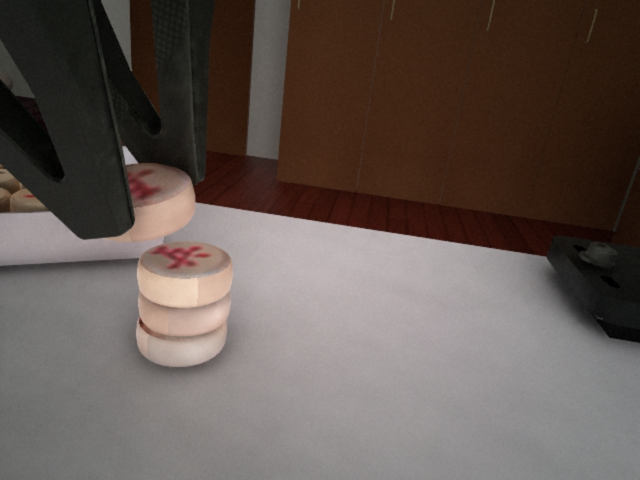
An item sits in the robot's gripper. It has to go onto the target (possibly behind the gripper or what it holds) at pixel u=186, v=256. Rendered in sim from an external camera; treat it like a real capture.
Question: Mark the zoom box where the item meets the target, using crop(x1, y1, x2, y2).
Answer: crop(10, 160, 320, 470)
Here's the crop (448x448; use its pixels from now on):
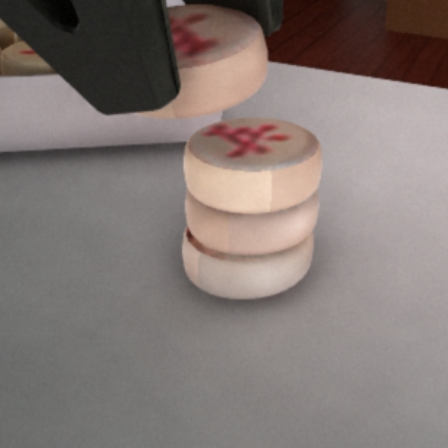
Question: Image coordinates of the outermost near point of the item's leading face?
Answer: (190, 122)
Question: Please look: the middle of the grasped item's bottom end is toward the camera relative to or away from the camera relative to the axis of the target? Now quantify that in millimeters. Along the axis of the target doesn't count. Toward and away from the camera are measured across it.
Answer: Toward, 9.1 mm
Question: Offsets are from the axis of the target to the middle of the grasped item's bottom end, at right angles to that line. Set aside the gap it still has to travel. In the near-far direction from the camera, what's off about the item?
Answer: It's too near the camera.
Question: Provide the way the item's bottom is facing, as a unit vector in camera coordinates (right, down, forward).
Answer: [-0.02, 0.85, 0.53]
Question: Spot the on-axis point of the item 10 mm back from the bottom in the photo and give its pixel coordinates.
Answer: (181, 31)
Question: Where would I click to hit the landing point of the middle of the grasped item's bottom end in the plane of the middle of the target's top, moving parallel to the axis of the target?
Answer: (193, 161)
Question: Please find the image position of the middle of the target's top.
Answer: (254, 139)
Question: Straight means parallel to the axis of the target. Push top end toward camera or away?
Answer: away
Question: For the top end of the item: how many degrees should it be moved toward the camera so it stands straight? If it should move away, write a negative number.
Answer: -8°
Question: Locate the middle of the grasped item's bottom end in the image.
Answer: (191, 83)
